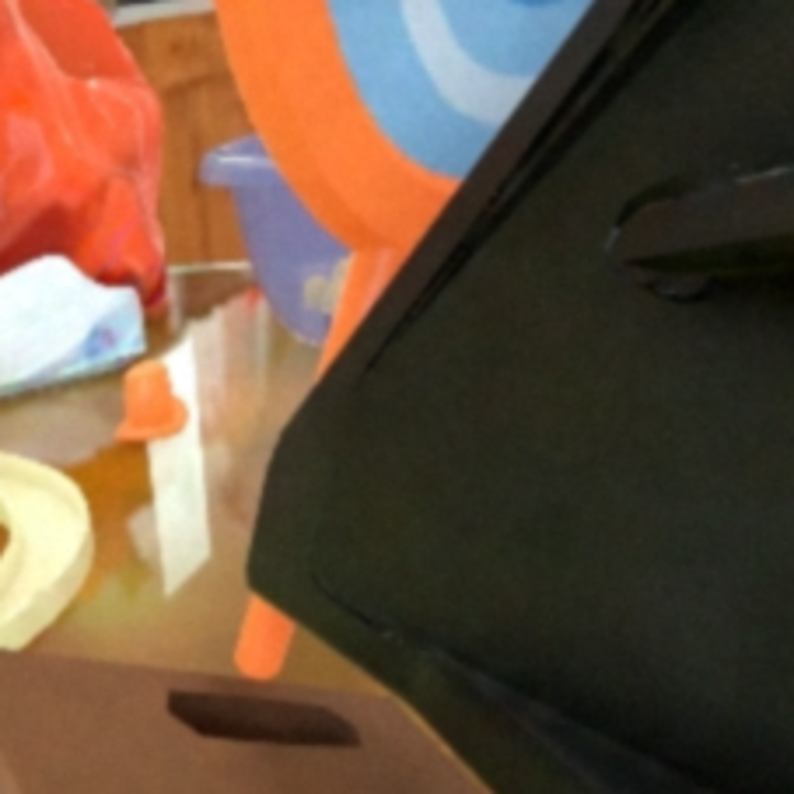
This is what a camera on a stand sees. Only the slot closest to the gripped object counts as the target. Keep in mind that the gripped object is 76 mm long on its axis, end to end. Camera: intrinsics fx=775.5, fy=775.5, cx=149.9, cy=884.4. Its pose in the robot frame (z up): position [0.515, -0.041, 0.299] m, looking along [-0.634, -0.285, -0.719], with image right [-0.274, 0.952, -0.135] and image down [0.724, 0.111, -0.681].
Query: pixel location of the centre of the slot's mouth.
(269, 720)

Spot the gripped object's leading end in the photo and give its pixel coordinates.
(252, 676)

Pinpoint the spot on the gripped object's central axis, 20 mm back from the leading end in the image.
(322, 454)

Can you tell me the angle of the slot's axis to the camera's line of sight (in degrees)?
66

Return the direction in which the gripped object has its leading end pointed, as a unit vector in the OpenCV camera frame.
[-0.21, 0.77, 0.60]

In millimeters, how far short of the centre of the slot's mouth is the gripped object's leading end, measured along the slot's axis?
2.3 mm

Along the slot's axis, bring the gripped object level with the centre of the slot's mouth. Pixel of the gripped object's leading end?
(242, 695)

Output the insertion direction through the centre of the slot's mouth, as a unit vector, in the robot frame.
[0.20, -0.45, -0.87]

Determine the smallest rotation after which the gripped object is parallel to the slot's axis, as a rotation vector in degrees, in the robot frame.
[-10, 1, -3]

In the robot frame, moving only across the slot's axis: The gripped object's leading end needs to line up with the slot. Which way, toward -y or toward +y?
+y

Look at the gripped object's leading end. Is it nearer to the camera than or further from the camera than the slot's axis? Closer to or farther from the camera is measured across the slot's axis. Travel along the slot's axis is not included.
Further

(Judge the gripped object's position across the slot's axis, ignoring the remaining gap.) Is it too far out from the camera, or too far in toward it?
Too far out from the camera, 2.1 mm.

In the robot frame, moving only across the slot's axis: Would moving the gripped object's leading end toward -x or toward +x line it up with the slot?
+x

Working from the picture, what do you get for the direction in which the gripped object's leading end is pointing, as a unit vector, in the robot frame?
[0.23, -0.29, -0.93]

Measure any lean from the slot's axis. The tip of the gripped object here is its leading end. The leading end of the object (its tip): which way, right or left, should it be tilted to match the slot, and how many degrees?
Left, 10°
